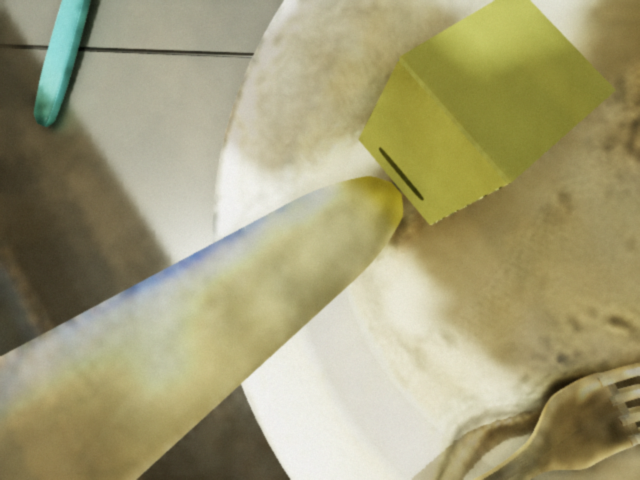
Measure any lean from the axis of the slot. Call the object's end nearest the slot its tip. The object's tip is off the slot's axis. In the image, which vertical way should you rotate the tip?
Up
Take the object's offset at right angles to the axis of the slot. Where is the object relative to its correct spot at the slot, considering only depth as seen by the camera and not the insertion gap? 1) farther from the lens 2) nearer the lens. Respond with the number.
2
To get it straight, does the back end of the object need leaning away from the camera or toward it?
Away from the camera
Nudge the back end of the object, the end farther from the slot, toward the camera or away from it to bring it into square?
Away from it
